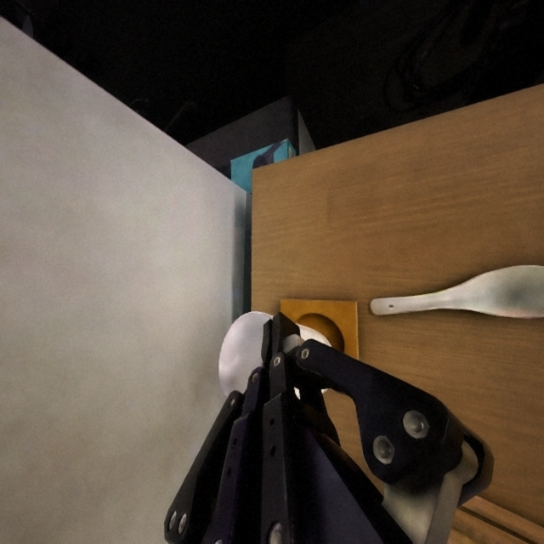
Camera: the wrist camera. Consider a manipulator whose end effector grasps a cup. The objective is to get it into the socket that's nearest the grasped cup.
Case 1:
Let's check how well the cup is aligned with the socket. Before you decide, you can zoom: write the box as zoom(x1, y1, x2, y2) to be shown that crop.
zoom(200, 270, 430, 500)
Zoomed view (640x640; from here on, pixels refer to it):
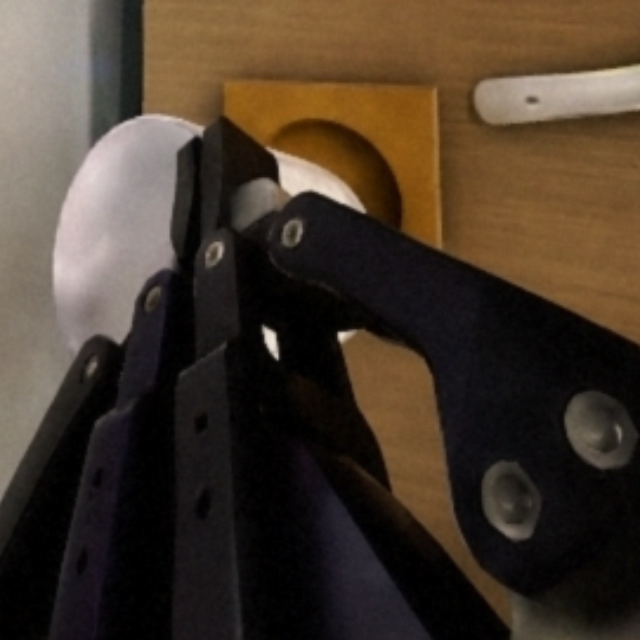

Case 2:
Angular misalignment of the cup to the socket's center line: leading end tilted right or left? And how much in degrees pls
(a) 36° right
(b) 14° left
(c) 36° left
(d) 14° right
d

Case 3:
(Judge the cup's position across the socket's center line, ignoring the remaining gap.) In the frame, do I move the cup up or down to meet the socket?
up

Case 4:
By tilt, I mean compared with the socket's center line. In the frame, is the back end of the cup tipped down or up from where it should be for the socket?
up

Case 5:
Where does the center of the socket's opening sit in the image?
(321, 196)

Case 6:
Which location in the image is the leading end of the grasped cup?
(296, 250)

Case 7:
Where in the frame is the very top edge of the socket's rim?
(320, 117)

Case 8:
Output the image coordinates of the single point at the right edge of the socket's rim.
(403, 208)

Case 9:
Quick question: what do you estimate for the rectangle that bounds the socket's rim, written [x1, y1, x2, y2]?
[249, 119, 402, 276]

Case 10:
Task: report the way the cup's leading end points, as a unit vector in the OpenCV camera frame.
[0.63, 0.32, 0.71]

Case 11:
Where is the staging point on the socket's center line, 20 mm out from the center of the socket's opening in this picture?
(307, 210)

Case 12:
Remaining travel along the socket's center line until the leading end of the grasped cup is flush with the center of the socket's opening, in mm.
Unclear from this far: roughly 32 to 59 mm. A closer look would settle it.

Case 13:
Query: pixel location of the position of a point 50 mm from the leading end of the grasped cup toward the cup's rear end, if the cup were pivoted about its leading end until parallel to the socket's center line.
(244, 313)
